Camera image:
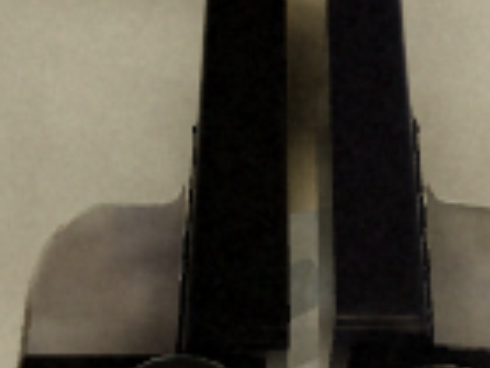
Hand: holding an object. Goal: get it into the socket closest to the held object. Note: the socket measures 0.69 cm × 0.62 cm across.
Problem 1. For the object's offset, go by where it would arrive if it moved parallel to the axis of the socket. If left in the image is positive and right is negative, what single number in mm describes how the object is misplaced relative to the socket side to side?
+1 mm
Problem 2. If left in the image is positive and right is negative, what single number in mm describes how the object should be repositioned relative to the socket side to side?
-1 mm
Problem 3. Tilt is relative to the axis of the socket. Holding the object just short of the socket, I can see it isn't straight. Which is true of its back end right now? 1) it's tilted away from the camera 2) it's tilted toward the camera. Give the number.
2
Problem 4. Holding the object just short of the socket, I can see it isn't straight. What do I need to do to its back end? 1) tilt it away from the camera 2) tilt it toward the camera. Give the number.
1
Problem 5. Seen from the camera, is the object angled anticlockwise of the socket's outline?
No
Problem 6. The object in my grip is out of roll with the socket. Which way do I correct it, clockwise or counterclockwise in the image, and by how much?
Counterclockwise, by 21°.
